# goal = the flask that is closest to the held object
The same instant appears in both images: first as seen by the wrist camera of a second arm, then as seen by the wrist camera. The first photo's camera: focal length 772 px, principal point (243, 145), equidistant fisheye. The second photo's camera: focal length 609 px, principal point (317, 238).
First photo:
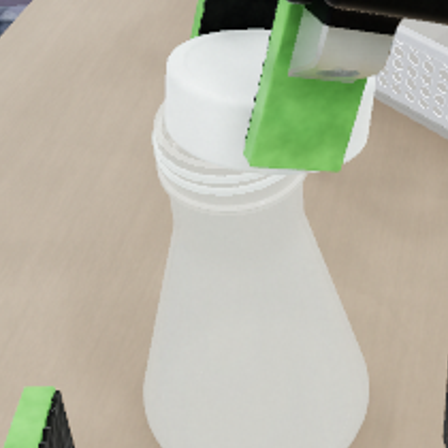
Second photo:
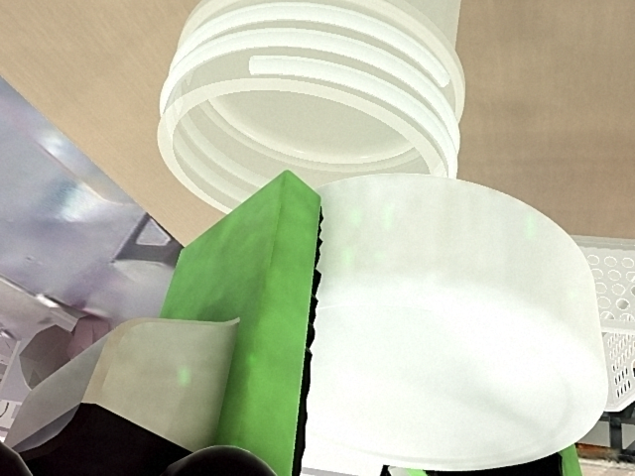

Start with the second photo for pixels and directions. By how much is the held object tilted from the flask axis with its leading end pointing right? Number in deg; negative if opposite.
+1

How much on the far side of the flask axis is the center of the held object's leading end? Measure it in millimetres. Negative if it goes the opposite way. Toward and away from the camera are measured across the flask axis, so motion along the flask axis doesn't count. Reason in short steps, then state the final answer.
The second photo: leading end at (410, 294), flask at (300, 174)
The first photo: leading end at (266, 126), flask at (229, 116)
Let g be the gap along the axis, d the offset away from the second photo's camera, and s the offset to the right in the second photo
s ≈ 20.4 mm
In the second photo it looks 14.9 mm out along the axis: 0.86 g + 0.5 d - 0.06 s = 14.9
In the first photo it looks -3.5 mm out along the axis: 0.78 g - 0.5 d - 0.38 s = -3.5
Solving: g = 12.4 mm, d = 10.9 mm
=> +10.9

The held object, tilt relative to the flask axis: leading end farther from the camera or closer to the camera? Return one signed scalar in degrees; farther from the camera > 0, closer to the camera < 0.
+15
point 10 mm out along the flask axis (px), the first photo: (226, 89)
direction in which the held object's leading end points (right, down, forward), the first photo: [-0.06, 0.88, 0.47]
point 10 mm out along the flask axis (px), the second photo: (287, 231)
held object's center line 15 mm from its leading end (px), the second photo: (402, 376)
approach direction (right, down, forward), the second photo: [0.17, -0.89, 0.42]
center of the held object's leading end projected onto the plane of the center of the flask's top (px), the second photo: (418, 226)
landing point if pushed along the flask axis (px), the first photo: (268, 160)

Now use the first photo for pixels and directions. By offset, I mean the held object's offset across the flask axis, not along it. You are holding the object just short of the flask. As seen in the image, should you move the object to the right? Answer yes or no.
No

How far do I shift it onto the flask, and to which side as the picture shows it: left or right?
10.2 mm to the left

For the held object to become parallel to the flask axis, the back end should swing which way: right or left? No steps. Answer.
left

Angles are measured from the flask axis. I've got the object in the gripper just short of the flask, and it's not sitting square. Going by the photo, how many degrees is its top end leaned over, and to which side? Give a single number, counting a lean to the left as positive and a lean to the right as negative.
-8°
